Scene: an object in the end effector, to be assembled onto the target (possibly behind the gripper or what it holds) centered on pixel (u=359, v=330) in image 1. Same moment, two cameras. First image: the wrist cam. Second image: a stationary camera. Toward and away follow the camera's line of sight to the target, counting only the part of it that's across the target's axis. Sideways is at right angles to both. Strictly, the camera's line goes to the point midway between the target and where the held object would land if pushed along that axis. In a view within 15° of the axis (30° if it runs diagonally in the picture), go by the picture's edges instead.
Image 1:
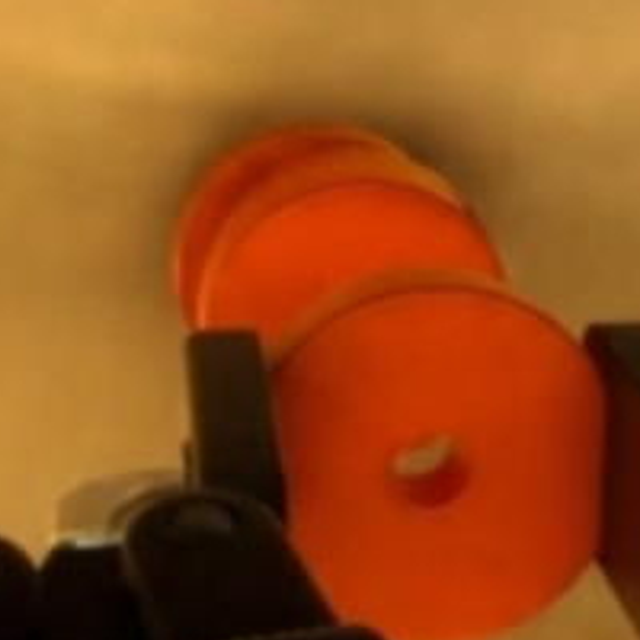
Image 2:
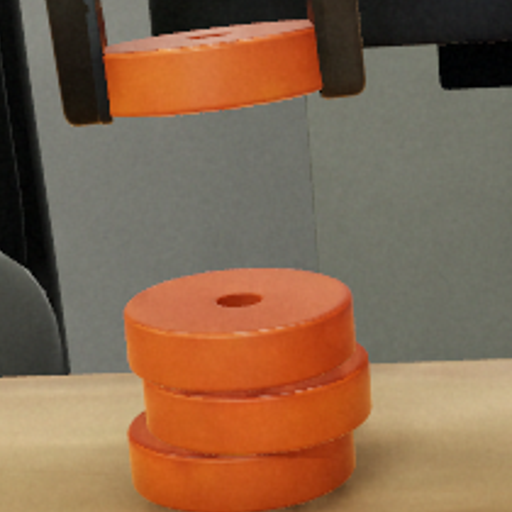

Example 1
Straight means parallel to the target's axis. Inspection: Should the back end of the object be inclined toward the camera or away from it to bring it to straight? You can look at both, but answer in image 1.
The back end should be inclined 8° away from the camera.
